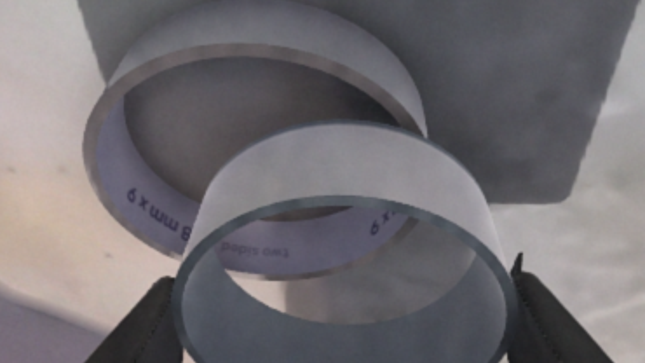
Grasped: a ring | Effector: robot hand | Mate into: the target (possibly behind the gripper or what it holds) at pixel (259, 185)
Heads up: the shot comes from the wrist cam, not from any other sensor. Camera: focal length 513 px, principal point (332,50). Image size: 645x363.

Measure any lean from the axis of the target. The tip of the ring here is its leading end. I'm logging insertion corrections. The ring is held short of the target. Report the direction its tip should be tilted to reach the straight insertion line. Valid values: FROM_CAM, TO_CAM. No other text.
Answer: TO_CAM
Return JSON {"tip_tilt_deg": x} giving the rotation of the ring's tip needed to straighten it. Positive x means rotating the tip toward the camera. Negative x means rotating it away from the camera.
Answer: {"tip_tilt_deg": 8}
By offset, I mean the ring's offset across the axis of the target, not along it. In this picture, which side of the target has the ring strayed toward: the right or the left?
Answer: It has strayed toward the right.
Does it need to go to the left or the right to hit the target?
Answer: left
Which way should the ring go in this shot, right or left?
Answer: It should go left.
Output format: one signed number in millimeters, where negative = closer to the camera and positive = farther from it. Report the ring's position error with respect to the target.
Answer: 6.4
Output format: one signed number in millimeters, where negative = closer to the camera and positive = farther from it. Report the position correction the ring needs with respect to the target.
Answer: -6.4
